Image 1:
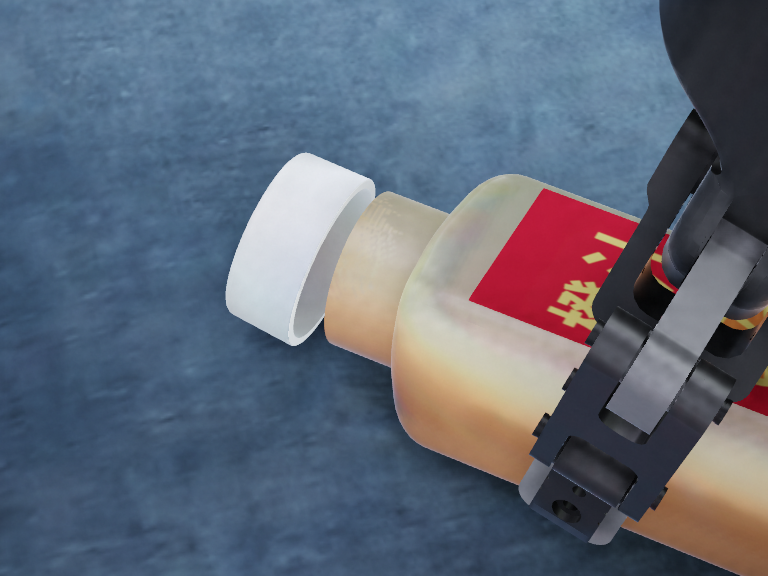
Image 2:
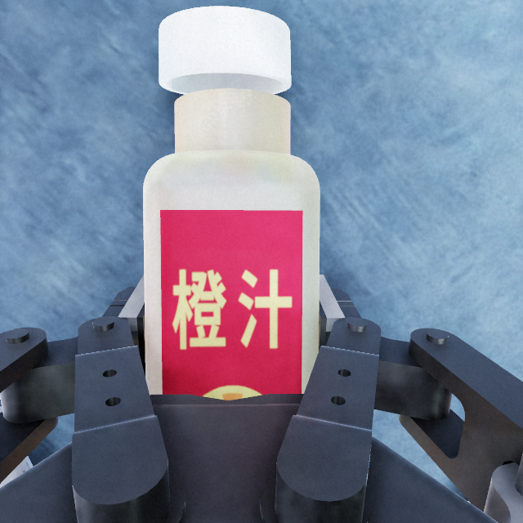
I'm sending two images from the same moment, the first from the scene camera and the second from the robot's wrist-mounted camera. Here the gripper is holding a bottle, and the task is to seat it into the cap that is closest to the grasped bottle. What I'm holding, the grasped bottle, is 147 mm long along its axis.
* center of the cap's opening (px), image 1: (332, 263)
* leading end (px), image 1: (362, 268)
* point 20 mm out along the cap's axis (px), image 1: (415, 302)
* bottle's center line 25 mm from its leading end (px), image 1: (467, 308)
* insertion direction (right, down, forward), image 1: [-0.88, -0.42, 0.19]
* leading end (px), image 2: (232, 107)
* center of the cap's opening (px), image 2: (225, 86)
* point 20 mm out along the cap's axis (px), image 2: (226, 154)
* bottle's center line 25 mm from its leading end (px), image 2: (233, 189)
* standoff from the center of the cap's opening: 6 mm
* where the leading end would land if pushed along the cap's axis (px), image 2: (232, 86)
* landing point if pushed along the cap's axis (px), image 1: (337, 256)
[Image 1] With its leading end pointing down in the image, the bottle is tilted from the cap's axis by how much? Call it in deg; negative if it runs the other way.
4.1
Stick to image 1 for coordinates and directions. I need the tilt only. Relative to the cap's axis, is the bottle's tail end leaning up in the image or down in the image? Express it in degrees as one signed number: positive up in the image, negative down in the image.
4.1
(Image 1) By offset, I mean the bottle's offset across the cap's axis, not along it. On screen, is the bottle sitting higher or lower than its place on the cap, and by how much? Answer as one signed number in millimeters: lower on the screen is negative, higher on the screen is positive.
+2 mm
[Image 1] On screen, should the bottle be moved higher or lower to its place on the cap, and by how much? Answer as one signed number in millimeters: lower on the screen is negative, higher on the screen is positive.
-2 mm
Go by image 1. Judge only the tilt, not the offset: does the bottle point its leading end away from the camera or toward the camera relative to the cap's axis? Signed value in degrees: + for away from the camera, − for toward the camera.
5.6
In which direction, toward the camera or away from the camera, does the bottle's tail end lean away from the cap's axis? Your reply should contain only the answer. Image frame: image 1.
toward
